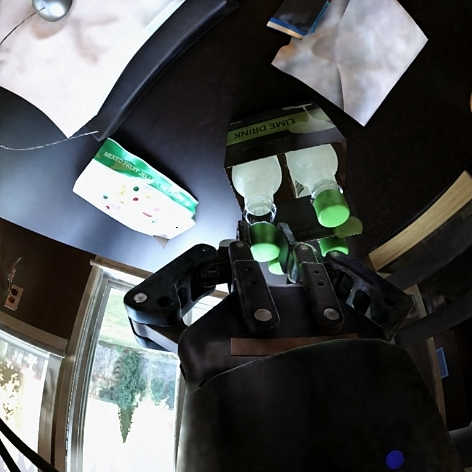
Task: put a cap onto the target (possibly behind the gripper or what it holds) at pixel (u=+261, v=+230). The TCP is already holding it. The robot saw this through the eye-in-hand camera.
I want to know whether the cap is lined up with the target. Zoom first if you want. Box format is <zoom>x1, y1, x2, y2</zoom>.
<zoom>210, 190, 310, 290</zoom>
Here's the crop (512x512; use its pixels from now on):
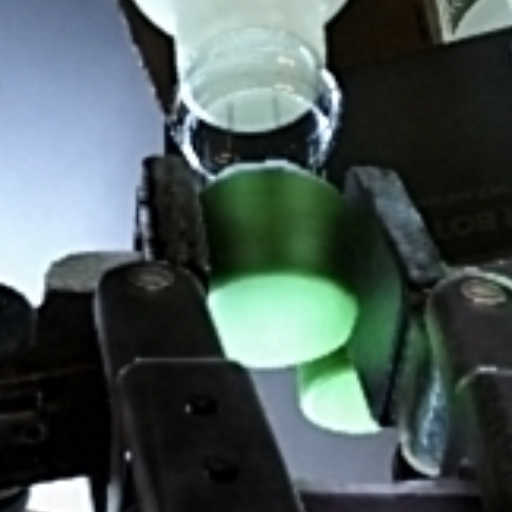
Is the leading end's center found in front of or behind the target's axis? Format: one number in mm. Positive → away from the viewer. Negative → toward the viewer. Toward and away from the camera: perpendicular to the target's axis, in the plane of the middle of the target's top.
-2.5
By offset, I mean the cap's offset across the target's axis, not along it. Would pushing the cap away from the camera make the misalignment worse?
No
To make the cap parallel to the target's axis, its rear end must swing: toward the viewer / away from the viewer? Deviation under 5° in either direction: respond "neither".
neither
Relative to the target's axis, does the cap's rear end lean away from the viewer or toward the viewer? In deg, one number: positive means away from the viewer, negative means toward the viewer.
1
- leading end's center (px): [265, 222]
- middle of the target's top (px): [263, 205]
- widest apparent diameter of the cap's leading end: 175 px
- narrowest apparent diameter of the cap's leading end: 109 px
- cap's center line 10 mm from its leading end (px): [269, 277]
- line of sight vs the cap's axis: 52°
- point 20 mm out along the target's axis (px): [271, 313]
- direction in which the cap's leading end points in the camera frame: [0.01, -0.79, 0.62]
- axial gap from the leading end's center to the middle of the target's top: 5.4 mm
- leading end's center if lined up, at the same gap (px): [265, 232]
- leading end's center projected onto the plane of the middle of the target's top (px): [263, 194]
